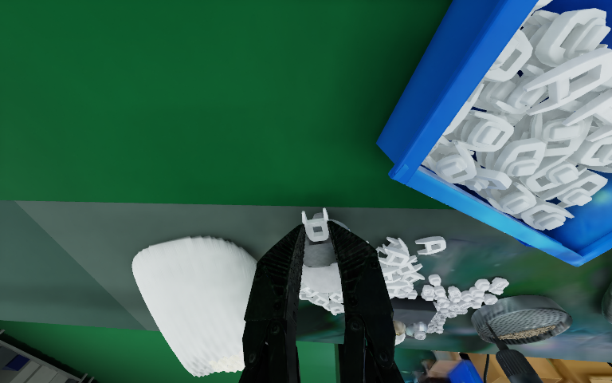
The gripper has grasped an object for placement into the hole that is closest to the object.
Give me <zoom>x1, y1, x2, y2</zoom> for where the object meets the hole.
<zoom>270, 180, 370, 280</zoom>
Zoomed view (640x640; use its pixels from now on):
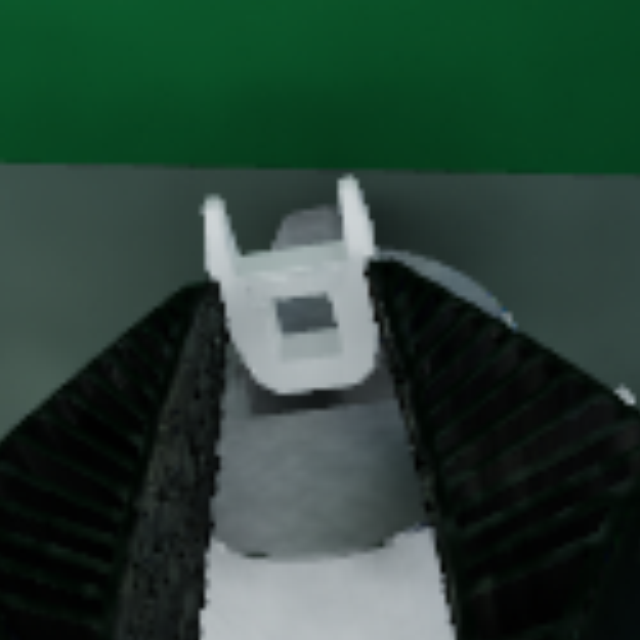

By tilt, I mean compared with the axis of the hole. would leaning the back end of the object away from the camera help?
no

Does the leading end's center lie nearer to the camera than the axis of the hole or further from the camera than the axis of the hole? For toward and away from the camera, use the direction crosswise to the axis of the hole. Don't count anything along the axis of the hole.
nearer

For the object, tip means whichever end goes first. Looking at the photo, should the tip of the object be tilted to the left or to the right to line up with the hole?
To the right.

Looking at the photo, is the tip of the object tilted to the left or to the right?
To the left.

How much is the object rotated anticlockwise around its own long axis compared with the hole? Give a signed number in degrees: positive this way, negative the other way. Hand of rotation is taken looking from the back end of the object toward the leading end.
1

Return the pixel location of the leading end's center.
[318, 377]

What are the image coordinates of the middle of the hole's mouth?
[319, 380]

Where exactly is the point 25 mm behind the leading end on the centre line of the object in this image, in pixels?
[285, 228]

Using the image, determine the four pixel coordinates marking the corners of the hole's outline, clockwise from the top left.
[234, 364], [407, 341], [412, 398], [229, 420]

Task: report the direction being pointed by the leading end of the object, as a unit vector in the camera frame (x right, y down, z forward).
[0.21, 0.91, 0.36]

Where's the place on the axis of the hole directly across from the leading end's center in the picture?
[316, 369]

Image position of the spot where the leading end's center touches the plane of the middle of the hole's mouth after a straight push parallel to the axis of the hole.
[322, 388]
